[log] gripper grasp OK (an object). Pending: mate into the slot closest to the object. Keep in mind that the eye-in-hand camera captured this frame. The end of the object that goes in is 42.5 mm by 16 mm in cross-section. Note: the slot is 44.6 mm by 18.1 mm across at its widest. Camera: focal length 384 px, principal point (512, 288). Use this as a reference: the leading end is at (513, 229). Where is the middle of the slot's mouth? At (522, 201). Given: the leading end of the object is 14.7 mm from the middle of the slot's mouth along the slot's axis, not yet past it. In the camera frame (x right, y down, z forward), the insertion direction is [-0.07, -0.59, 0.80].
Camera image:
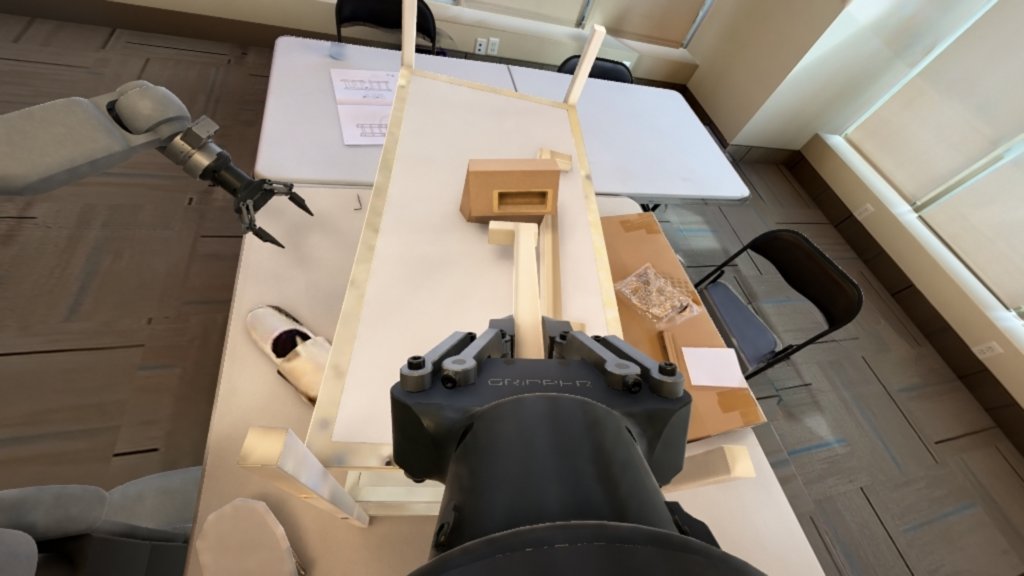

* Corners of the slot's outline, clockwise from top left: (497, 191), (548, 191), (546, 210), (498, 210)
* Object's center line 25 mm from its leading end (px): (512, 242)
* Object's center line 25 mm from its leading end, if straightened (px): (515, 243)
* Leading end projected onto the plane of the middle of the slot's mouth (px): (511, 222)
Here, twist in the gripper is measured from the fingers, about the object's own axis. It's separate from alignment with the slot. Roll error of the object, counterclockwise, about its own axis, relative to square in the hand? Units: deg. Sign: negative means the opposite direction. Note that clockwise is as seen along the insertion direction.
-2
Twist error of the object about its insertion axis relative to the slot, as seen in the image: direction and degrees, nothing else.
clockwise 3°
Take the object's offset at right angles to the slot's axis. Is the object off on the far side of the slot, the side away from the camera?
Yes
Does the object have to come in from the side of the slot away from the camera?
Yes
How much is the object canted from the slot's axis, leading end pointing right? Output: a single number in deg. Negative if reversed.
4
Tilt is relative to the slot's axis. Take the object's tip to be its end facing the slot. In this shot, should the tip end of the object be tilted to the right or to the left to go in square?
It should be tilted to the left.
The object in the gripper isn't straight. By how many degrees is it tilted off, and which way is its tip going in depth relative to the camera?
5°, tip away from the camera
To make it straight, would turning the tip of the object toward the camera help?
Yes
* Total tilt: 6°
